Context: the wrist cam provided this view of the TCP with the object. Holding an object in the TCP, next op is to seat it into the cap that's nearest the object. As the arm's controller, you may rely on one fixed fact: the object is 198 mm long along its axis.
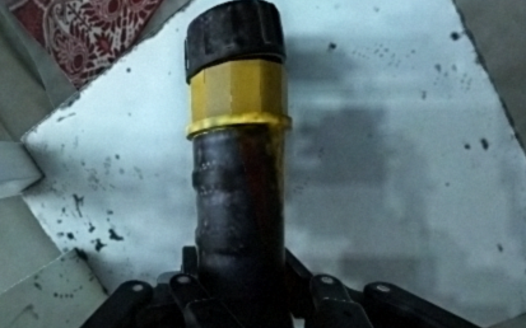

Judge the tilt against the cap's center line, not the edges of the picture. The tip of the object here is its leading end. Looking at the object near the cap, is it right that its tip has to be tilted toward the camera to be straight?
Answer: Yes
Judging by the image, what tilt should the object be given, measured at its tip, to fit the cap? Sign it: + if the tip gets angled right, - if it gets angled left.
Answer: -5°
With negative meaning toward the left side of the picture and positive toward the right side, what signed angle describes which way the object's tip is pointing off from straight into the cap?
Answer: +5°
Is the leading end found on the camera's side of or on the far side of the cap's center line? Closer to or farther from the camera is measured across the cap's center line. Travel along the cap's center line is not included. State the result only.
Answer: camera's side
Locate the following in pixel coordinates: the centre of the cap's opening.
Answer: [234, 73]
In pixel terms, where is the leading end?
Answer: [236, 81]
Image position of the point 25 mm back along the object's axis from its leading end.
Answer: [237, 133]
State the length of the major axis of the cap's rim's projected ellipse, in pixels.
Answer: 94
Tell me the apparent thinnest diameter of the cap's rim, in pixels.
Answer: 27
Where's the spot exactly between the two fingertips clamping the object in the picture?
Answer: [232, 260]
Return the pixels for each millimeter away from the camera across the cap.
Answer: 0.6
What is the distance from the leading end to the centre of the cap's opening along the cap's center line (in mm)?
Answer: 7.7
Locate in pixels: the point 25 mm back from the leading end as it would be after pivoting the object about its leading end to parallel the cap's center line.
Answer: [242, 133]
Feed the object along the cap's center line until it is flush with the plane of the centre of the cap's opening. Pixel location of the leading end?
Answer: [234, 64]
